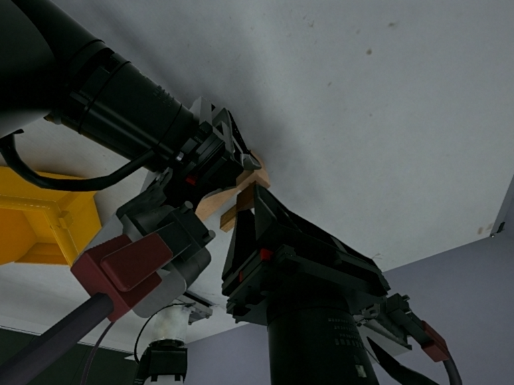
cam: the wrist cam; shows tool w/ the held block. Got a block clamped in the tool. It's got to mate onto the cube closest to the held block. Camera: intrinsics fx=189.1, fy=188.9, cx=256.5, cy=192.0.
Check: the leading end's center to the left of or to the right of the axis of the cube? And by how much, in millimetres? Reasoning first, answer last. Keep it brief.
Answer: Leading end at (254, 194), cube at (253, 186)
Gap along the axis ≈ 14.8 mm
Pushed straight on, it lands at (253, 186)
Its miss has a component of 0.6 px left
Scale that way ≈ 0.84 px/mm
Offset = 0.6 / 0.84 = 0.7 mm
So: left, 0.7 mm
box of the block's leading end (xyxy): [236, 179, 272, 207]
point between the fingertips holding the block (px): (255, 200)
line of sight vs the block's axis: 38°
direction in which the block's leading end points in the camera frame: [-0.05, -0.61, 0.79]
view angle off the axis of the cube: 36°
